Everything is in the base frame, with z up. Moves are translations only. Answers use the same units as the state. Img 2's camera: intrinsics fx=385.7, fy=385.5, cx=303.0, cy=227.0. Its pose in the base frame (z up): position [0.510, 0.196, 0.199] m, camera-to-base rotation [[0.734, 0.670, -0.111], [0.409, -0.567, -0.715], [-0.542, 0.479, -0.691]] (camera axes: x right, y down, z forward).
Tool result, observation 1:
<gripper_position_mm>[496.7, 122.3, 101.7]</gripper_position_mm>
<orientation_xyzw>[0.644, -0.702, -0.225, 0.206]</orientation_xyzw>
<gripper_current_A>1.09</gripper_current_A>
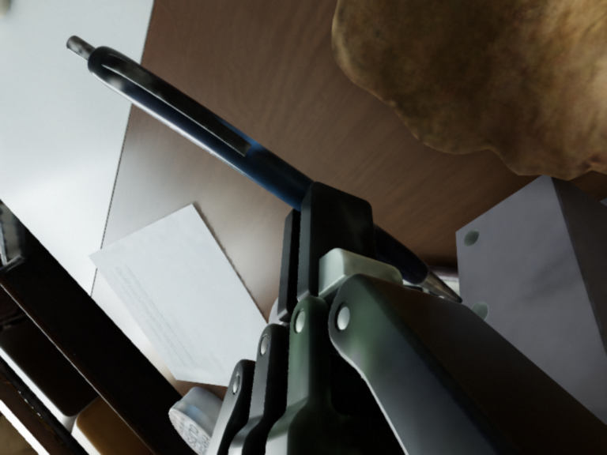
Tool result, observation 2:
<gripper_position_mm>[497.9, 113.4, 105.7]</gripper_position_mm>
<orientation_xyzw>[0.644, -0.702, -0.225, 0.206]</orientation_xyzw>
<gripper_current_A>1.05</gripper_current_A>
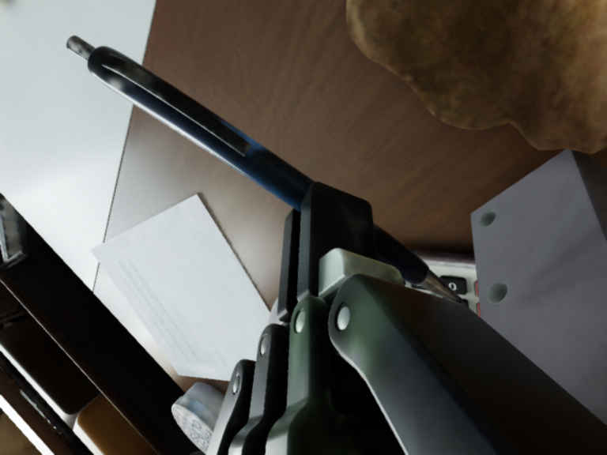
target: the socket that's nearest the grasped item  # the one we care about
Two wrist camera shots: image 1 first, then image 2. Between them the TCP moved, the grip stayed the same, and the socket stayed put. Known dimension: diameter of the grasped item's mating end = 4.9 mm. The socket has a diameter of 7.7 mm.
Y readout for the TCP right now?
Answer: 113.4 mm
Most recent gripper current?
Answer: 1.05 A
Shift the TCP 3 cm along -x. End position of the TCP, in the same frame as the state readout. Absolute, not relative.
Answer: [467.9, 113.4, 105.7]
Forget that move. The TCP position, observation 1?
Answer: [496.7, 122.3, 101.7]
